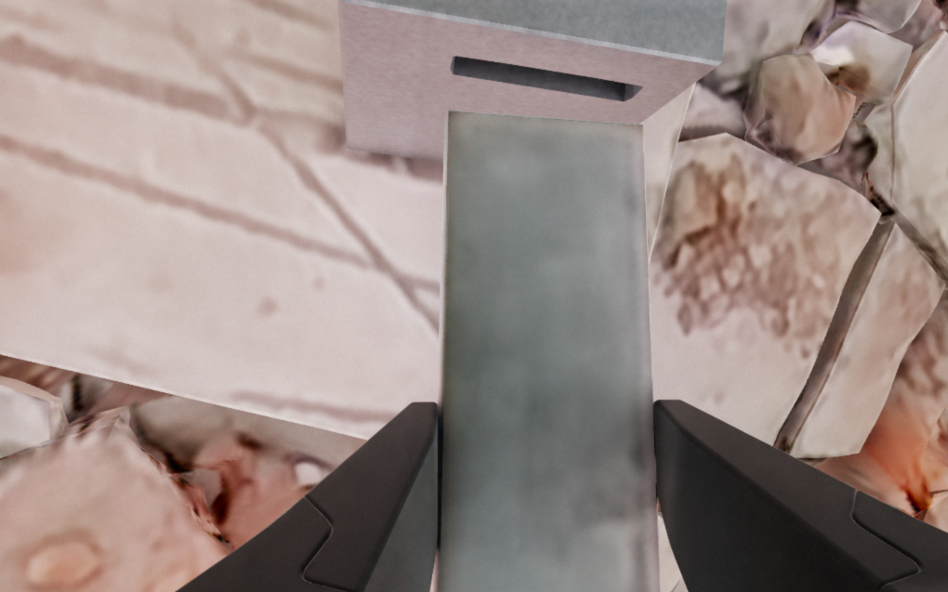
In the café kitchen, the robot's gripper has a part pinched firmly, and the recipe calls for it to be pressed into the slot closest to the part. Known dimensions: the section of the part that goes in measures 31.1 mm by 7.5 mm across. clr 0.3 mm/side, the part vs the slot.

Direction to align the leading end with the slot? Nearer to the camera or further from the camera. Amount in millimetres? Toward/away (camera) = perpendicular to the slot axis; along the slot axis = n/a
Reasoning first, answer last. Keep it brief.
Leading end at (542, 121), slot at (545, 79)
Gap along the axis ≈ 9.3 mm
Pushed straight in, it lands at (548, 63)
Its miss has a component of 16.7 px nearer to the camera
Scale that way ≈ 2.42 px/mm
Offset = 16.7 / 2.42 = 6.9 mm
So: 6.9 mm further
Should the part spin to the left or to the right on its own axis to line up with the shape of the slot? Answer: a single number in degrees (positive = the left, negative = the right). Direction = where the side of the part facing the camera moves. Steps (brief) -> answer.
Across its leading end, its midline runs from (444, 115) to (635, 128)
Matched to the slot, that would run from (444, 116) to (637, 127)
So it's rolled about 2° to the right
So: 2
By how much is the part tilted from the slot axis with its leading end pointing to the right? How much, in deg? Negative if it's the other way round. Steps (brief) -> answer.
Leading end at (542, 121)
50 mm back along its center line: (546, 449)
If it were straight, that would be at (512, 447)
The difference has a component of 33.9 px to the right
At about 6.71 px/mm, that's 33.9 / 6.71 = 5.1 mm
Its rear end leans asin(5.1 / 50) = 6° that way, so its leading end points to the left
So: -6
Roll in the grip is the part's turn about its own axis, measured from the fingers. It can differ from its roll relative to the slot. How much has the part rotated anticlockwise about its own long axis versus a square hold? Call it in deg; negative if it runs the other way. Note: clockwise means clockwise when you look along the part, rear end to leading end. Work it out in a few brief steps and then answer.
Across its leading end, its midline runs from (444, 115) to (635, 128)
Square in the fingers, that would run from (443, 121) to (641, 122)
So it's rolled about 10° clockwise
So: -10
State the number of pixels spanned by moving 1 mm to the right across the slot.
6.1
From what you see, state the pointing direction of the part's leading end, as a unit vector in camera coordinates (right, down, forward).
[0.00, -1.00, 0.08]
